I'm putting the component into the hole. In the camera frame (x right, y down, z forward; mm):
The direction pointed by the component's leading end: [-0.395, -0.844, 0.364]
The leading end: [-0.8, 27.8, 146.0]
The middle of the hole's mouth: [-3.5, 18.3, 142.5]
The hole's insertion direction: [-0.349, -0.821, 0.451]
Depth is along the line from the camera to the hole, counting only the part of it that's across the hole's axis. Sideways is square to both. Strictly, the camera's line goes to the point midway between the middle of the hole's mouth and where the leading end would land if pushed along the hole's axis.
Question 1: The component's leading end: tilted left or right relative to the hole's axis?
left
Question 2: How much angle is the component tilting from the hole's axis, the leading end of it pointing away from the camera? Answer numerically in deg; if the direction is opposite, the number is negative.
-5
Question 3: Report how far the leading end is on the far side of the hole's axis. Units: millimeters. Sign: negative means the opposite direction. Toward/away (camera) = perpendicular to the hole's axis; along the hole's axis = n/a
8
